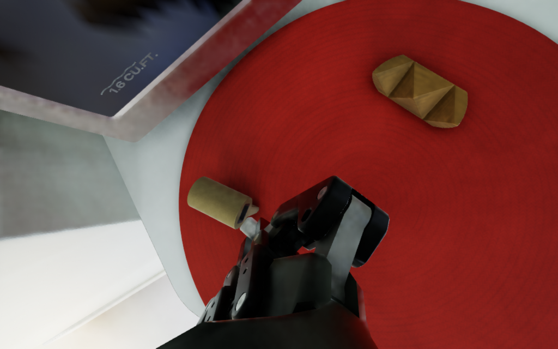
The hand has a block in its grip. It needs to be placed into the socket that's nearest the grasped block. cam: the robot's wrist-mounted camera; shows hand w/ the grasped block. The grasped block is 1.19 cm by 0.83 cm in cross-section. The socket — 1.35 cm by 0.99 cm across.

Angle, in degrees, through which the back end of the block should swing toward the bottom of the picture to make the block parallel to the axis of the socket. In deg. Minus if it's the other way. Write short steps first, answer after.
Leading end at (245,222)
10 mm back along its center line: (254,230)
If it were straight, that would be at (256,228)
The difference has a component of 3.3 px toward the bottom of the picture
At about 1.34 px/mm, that's 3.3 / 1.34 = 2.5 mm
Its back end leans asin(2.5 / 10) = 14° that way, so its leading end points toward the top of the picture
Answer: -14

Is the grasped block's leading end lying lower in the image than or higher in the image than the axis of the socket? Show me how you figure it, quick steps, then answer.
Leading end at (245,222), socket at (243,213)
Gap along the axis ≈ 4.6 mm
Pushed straight in, it lands at (240,220)
Its miss has a component of 7.5 px toward the bottom of the picture
Scale that way ≈ 1.3 px/mm
Offset = 7.5 / 1.3 = 5.8 mm
Answer: lower
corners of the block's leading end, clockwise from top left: (247,216), (251,216), (242,228), (238,228)
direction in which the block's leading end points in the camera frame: [-0.76, -0.58, 0.30]
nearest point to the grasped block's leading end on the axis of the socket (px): (248,215)
